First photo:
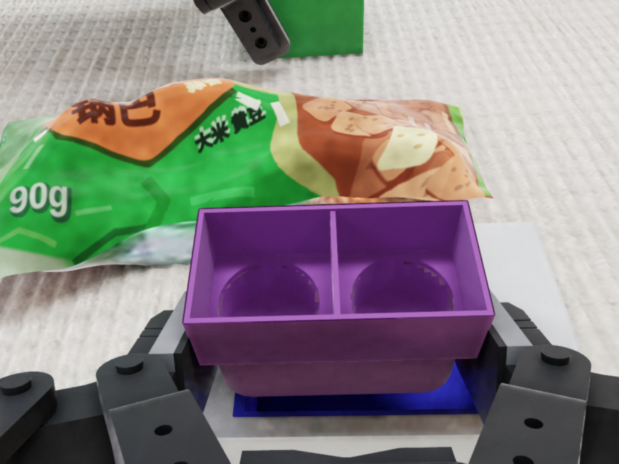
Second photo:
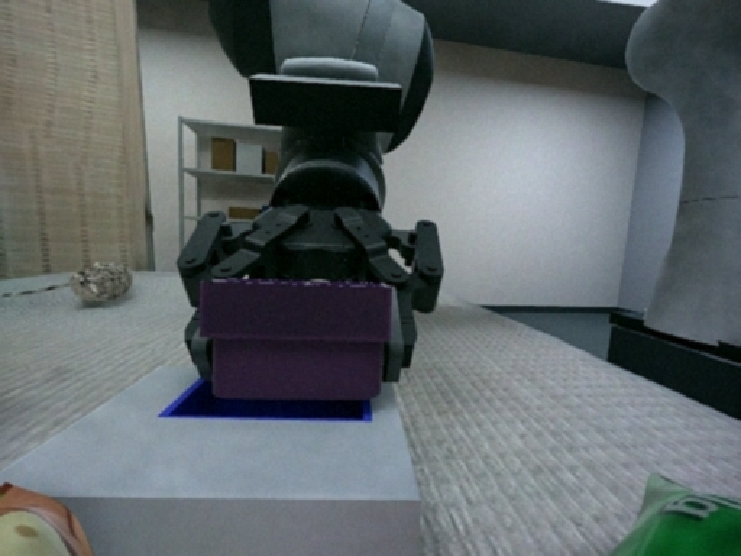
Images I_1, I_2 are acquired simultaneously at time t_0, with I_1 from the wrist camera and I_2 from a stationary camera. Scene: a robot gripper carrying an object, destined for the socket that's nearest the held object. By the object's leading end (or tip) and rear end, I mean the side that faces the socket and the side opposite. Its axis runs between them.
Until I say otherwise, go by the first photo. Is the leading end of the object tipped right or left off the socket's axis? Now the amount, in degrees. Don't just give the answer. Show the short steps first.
Leading end at (335, 345)
30 mm back along its center line: (335, 281)
If it were straight, that would be at (333, 271)
The difference has a component of 2.0 px right
At about 4.35 px/mm, that's 2.0 / 4.35 = 0.5 mm
Its rear end leans asin(0.5 / 30) = 1° that way, so its leading end points left
So: Left, 1 deg
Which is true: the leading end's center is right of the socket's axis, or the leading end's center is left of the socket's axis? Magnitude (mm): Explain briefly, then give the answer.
Leading end at (335, 345), socket at (367, 354)
Gap along the axis ≈ 4.1 mm
Pushed straight in, it lands at (335, 353)
Its miss has a component of 31.5 px left
Scale that way ≈ 3.69 px/mm
Offset = 31.5 / 3.69 = 8.5 mm
So: Left, 8.5 mm
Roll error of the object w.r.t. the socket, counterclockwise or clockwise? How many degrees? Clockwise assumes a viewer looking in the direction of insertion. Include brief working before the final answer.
Across its leading end, its midline runs from (223, 348) to (448, 342)
Matched to the socket, that would run from (223, 346) to (448, 343)
So it's rolled about 1° counterclockwise
So: Counterclockwise, 1 deg
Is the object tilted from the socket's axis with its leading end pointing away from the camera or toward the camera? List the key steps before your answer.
If it were straight, the object would be seen about 34° from end-on
It's seen about 28° from end-on
Its rear end leans 34 - 28 = 6° toward the camera, so its leading end points away from the camera
So: Away
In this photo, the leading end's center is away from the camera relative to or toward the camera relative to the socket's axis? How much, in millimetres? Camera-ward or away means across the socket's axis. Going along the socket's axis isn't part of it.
0.0 mm
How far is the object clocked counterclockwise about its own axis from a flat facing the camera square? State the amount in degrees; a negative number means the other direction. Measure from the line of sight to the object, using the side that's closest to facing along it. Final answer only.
2
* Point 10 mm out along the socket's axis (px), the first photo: (367, 333)
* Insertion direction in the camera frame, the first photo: [0.05, 0.70, 0.71]
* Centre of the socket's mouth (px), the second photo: (278, 394)
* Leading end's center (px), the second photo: (301, 385)
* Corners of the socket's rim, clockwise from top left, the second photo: (167, 415), (210, 374), (361, 378), (363, 419)
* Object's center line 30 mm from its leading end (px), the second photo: (303, 306)
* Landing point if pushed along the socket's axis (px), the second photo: (300, 395)
